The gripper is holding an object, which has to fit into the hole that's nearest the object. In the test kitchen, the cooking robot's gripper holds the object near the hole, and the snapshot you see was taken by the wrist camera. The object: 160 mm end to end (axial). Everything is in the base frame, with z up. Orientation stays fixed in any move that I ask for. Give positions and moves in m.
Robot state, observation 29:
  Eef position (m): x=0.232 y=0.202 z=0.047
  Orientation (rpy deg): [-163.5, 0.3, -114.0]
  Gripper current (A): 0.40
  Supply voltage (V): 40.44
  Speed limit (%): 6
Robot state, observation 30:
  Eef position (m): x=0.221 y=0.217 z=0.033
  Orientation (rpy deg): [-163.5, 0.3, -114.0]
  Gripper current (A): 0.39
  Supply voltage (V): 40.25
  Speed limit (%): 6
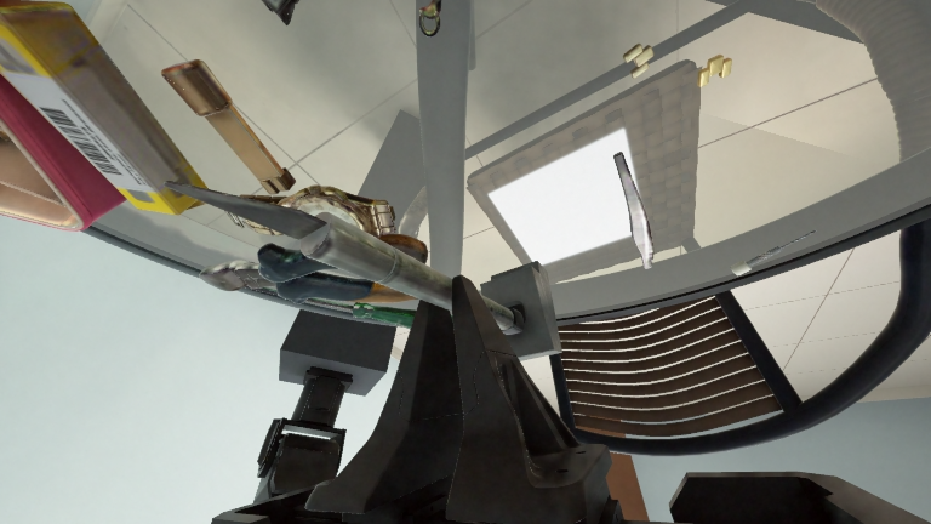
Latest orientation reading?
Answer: [-163.5, 0.3, -114.0]
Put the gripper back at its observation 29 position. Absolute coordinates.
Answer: x=0.232 y=0.202 z=0.047
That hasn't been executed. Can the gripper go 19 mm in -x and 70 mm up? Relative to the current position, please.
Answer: x=-0.019 y=0.000 z=0.070
